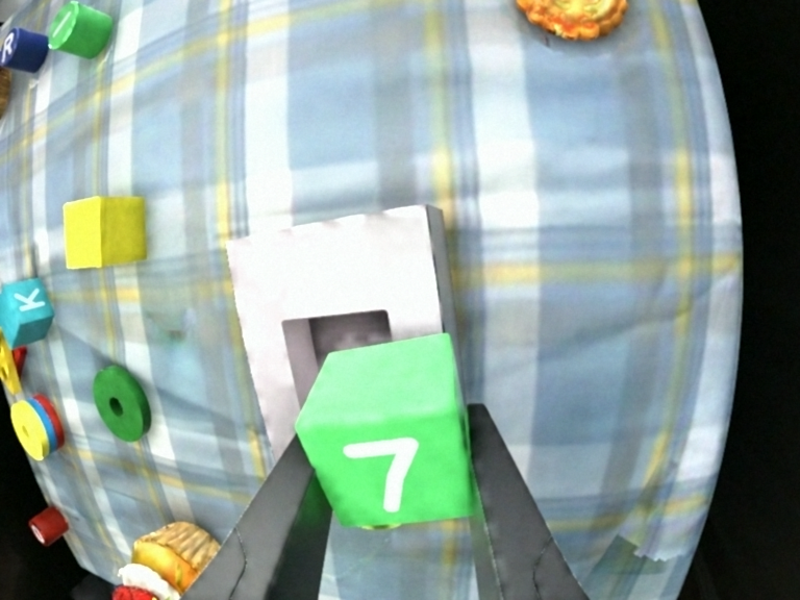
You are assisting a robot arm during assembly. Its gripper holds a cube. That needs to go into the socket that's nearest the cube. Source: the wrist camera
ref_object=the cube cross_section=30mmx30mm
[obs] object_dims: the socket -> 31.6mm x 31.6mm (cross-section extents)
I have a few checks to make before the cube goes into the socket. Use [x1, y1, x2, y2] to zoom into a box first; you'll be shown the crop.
[220, 190, 630, 600]
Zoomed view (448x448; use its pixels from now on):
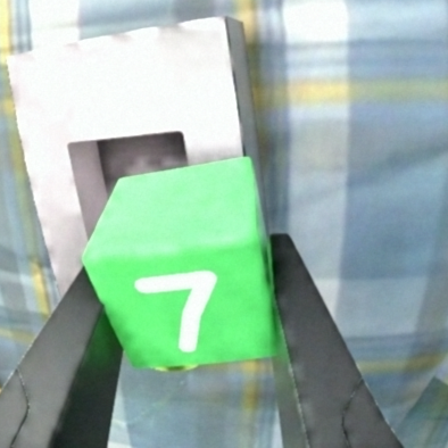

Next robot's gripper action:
Swing the cube's rear end 7 degrees left and 9 degrees up in the image, pivoting on its leading end. Twist it 3 degrees clockwise, as seen from its rear end. Move the cube 18.5 mm left and 2.2 mm up in the image. Then push it straight in.

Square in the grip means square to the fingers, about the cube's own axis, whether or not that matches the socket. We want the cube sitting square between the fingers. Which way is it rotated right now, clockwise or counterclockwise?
Right now it's rotated counterclockwise, by 11°.

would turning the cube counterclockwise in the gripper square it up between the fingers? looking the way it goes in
no

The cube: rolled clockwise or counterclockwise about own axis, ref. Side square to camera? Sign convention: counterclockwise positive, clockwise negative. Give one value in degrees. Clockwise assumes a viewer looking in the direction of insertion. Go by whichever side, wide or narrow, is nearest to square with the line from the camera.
19

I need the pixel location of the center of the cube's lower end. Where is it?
(197, 223)

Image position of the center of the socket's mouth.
(132, 196)

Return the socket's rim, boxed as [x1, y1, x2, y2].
[66, 130, 201, 252]

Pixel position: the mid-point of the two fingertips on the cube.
(190, 246)

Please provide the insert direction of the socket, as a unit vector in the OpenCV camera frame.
[0.19, -0.18, 0.96]

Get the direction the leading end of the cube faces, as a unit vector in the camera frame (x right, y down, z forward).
[0.07, -0.34, 0.94]

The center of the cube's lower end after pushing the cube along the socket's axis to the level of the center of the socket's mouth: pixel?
(204, 210)
